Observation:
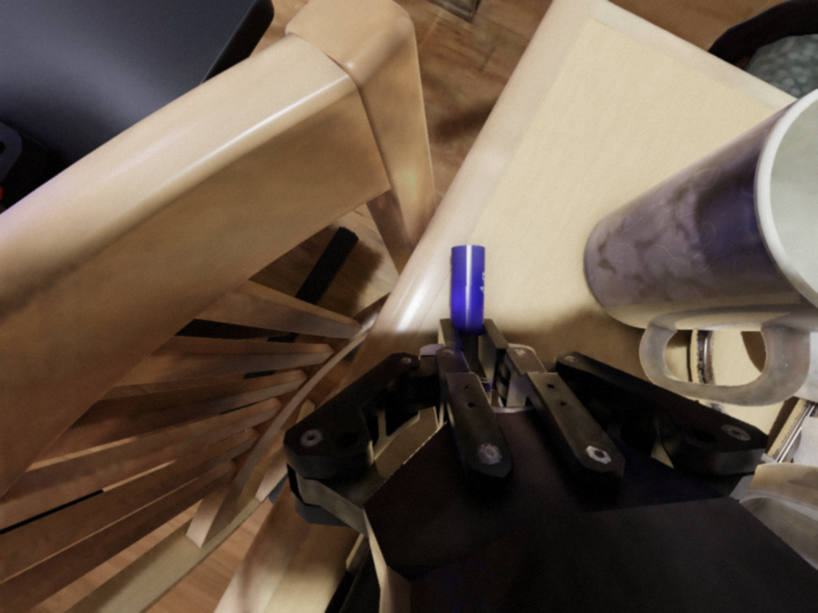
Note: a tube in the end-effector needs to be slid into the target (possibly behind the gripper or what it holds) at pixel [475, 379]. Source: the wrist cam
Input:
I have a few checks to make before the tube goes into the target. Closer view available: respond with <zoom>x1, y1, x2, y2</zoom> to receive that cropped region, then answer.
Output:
<zoom>380, 270, 510, 400</zoom>
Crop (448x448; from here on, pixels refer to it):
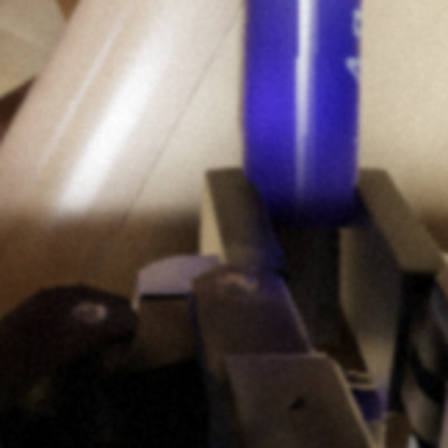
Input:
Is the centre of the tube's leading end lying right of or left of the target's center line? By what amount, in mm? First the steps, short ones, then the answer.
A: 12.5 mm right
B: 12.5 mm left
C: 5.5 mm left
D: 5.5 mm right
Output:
Leading end at (296, 338), target at (329, 376)
Gap along the axis ≈ 5.5 mm
Pushed straight in, it lands at (293, 374)
Its miss has a component of 36.3 px left
Scale that way ≈ 6.57 px/mm
Offset = 36.3 / 6.57 = 5.5 mm
So: C
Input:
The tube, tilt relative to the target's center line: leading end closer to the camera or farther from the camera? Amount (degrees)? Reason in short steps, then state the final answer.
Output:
If it were straight, the tube would be seen about 83° from end-on
It's seen about 79° from end-on
Its tail end leans 83 - 79 = 4° closer to the camera, so its leading end points farther from the camera
So: farther, 4 degrees
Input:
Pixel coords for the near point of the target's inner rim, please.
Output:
(329, 384)
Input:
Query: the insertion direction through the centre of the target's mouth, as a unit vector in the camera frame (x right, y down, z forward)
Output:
[-0.10, 0.99, -0.06]
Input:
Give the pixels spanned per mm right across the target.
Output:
6.6
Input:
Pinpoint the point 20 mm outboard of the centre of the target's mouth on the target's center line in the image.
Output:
(340, 249)
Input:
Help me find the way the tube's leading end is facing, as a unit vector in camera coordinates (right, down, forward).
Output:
[-0.02, 1.00, 0.00]
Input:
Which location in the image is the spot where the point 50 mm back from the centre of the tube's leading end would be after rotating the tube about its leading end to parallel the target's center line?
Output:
(322, 23)
